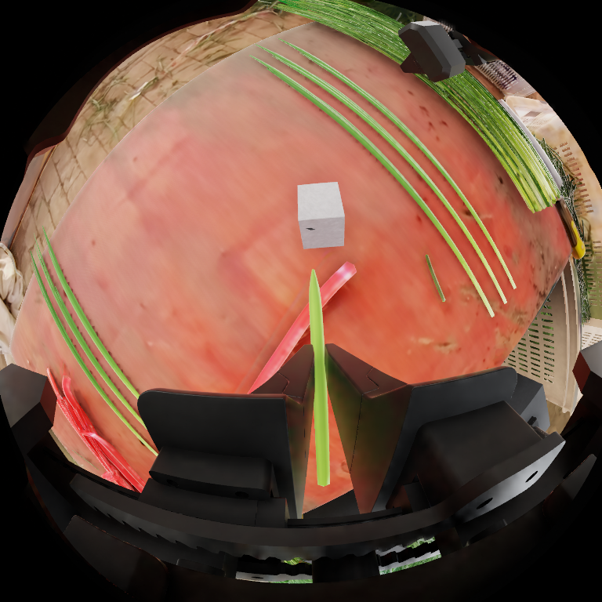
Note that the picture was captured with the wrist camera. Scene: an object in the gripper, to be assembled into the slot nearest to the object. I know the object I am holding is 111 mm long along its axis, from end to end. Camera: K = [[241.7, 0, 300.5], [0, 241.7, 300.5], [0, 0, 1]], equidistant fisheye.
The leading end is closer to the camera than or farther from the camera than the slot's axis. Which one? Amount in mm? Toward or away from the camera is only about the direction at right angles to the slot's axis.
closer, 2.1 mm

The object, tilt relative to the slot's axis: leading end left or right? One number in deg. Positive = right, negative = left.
-1
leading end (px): (313, 269)
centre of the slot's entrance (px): (310, 229)
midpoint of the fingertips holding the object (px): (316, 355)
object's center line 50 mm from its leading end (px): (318, 356)
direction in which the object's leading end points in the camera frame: [-0.03, -0.89, 0.46]
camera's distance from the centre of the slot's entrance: 15.9 cm
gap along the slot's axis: 33.3 mm
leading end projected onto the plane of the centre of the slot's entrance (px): (310, 226)
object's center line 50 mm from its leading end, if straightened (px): (317, 357)
